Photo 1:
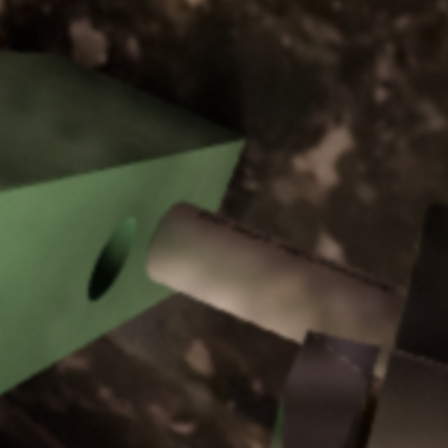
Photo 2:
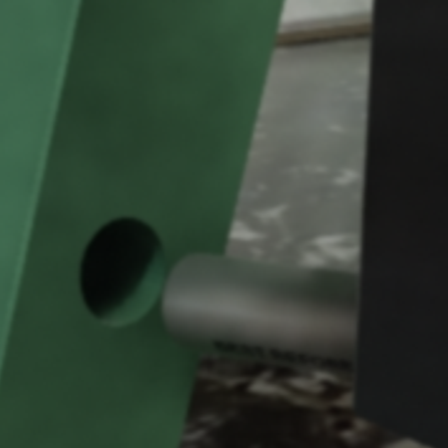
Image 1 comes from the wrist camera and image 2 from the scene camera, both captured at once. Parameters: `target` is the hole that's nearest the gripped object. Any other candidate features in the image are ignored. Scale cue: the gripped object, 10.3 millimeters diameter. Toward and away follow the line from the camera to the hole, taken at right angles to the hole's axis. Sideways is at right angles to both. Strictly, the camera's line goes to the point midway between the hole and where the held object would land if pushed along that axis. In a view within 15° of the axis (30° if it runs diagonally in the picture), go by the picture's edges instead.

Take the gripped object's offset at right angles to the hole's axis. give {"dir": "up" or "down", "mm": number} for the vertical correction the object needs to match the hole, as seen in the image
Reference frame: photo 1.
{"dir": "down", "mm": 5}

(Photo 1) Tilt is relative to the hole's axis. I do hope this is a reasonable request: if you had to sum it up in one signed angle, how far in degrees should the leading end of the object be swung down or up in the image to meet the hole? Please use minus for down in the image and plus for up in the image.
+2.5°

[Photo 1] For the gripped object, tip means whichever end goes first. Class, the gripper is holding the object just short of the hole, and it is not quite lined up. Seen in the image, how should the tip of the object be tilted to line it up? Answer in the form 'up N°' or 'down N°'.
up 2.5°

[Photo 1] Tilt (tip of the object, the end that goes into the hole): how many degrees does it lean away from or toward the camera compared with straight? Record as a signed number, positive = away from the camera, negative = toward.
8.7°

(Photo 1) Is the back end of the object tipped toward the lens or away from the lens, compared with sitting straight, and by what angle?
Toward the lens, 8.7°

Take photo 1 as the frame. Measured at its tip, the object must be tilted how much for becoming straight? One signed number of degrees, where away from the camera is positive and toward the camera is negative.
-8.7°
